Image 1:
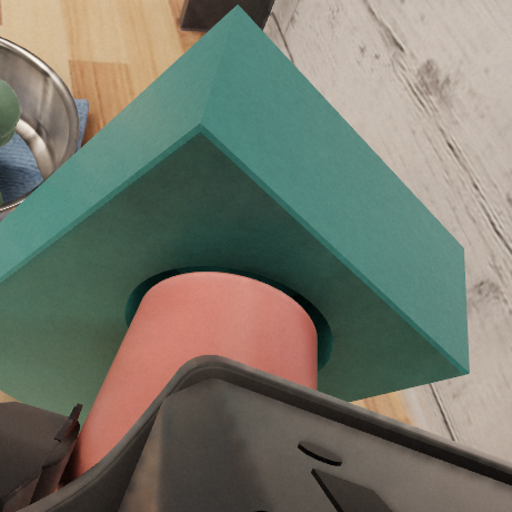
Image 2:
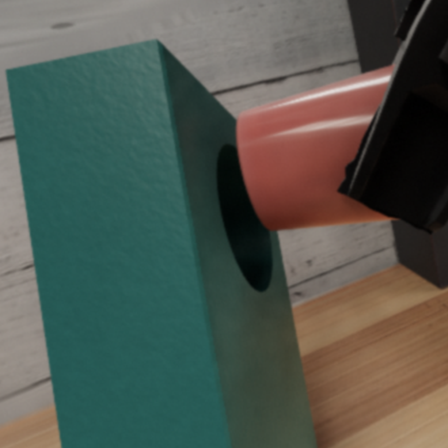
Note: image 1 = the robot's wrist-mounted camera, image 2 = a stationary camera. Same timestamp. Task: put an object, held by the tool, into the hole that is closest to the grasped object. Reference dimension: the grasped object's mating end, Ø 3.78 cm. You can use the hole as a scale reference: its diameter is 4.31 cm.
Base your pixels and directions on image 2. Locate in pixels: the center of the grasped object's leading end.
[258, 172]
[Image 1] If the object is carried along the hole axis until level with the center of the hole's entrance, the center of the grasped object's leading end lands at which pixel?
[232, 297]
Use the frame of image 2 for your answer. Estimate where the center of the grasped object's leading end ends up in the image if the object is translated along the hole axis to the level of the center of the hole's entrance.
[231, 178]
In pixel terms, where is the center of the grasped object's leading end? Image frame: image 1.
[225, 328]
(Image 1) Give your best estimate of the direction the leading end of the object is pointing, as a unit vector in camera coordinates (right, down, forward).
[0.27, -0.80, 0.54]
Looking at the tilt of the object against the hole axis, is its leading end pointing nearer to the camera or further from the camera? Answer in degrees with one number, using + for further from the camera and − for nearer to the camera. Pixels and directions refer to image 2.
0
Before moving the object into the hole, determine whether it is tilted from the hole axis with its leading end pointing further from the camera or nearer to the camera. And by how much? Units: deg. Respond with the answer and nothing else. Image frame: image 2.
0°
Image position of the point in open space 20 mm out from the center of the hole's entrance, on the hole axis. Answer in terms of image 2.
[315, 205]
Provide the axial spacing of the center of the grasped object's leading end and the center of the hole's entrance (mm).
7.4 mm
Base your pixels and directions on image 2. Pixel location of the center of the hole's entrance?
[248, 218]
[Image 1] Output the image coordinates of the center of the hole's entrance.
[224, 335]
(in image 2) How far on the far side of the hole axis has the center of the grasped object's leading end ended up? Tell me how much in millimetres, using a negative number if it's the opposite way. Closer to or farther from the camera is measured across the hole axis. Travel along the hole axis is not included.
-5.8
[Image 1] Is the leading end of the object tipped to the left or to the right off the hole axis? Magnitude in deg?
0°
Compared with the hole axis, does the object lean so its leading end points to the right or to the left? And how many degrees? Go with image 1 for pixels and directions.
0°
